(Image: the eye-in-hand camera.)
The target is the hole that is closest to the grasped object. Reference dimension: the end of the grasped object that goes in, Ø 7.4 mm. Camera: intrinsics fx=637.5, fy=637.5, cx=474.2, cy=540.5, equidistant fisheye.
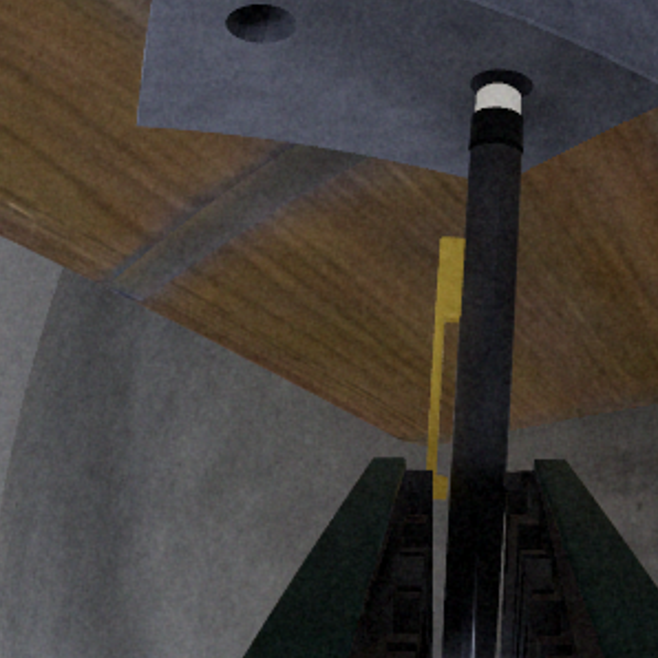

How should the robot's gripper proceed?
Tilt the grasped object's back end 3° to the far side, pivoting on its leading end. Shift the grasped object 0.0016 m to the far side. Then guide it straight in.
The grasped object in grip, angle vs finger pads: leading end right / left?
right
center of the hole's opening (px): (501, 85)
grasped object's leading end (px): (499, 92)
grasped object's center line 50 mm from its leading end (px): (480, 436)
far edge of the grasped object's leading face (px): (498, 103)
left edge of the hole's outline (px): (469, 84)
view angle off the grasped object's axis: 56°
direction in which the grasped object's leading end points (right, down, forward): [0.05, -0.99, -0.11]
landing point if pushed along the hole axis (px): (499, 79)
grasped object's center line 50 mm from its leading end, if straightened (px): (483, 437)
